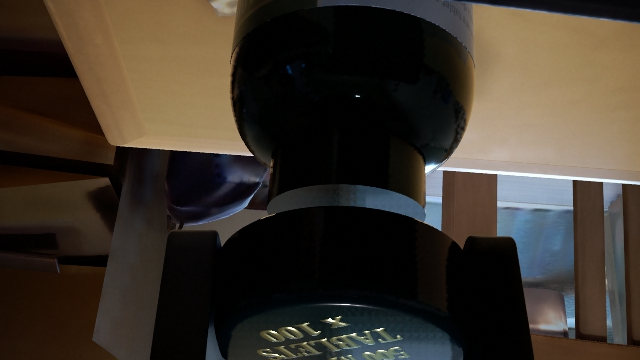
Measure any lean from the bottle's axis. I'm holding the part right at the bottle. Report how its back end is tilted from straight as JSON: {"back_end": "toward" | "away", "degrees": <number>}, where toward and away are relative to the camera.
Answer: {"back_end": "toward", "degrees": 10}
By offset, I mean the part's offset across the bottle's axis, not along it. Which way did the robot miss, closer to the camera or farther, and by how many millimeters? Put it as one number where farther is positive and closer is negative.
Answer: -17.2 mm
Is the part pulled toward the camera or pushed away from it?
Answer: pulled
